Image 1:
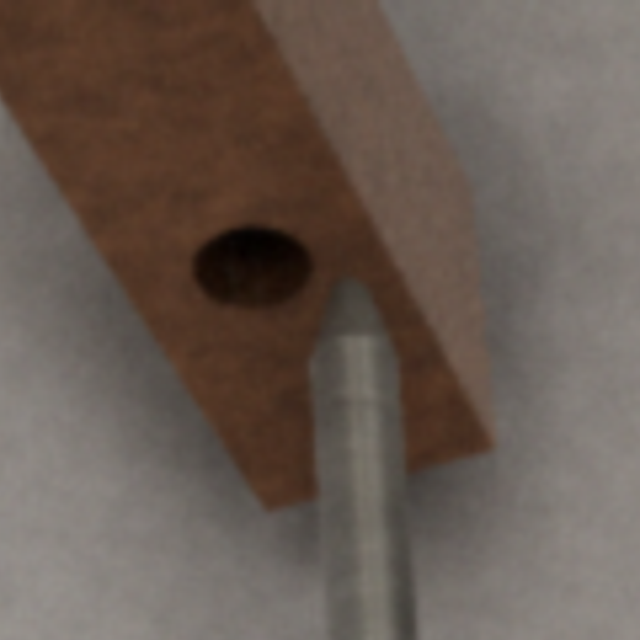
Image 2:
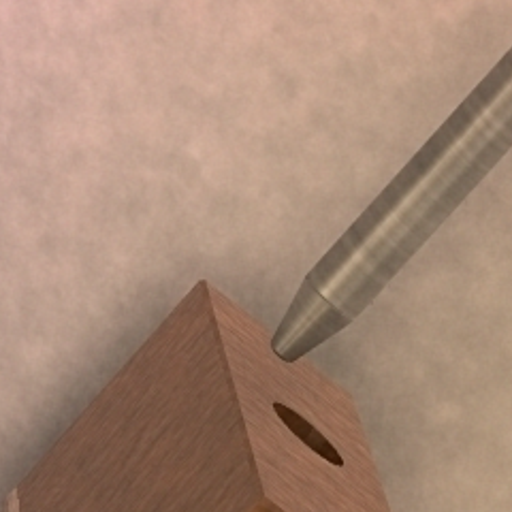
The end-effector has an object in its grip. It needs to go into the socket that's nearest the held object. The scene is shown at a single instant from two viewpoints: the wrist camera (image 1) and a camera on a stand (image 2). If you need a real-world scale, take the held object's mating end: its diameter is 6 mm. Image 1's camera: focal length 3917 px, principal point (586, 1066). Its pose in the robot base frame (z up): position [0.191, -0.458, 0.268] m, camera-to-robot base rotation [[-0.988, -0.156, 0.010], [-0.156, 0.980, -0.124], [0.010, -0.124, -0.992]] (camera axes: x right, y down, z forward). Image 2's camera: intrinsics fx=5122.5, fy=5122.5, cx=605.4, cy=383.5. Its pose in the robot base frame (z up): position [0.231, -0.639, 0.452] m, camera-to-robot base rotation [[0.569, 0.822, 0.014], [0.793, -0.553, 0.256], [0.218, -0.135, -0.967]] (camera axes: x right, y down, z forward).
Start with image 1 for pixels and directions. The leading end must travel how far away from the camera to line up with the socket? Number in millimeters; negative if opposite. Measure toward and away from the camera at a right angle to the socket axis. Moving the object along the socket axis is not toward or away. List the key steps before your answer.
Image 1: leading end at (349, 288), socket at (252, 267)
Image 2: leading end at (279, 354), socket at (308, 434)
Let g be the gap along the axis, d the offset away from image 1's camera, and s the offset to the right in image 1
s ≈ 6.7 mm
In image 1 it looks 1.7 mm out along the axis: 0.74 g + 0.67 d - 0.01 s = 1.7
In image 2 it looks 3.6 mm out along the axis: 0.98 g + 0.2 d = 3.6
Solving: g = 4.0 mm, d = -1.8 mm
=> 1.8
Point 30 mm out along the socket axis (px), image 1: (272, 605)
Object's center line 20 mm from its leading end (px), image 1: (364, 510)
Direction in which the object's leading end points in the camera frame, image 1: [-0.08, -0.85, 0.52]
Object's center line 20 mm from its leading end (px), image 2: (426, 191)
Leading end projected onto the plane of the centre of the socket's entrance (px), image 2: (249, 387)
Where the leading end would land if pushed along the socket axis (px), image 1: (345, 245)

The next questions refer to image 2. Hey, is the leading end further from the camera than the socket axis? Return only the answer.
No

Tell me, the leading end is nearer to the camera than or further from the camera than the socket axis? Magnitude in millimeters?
1.7 mm nearer
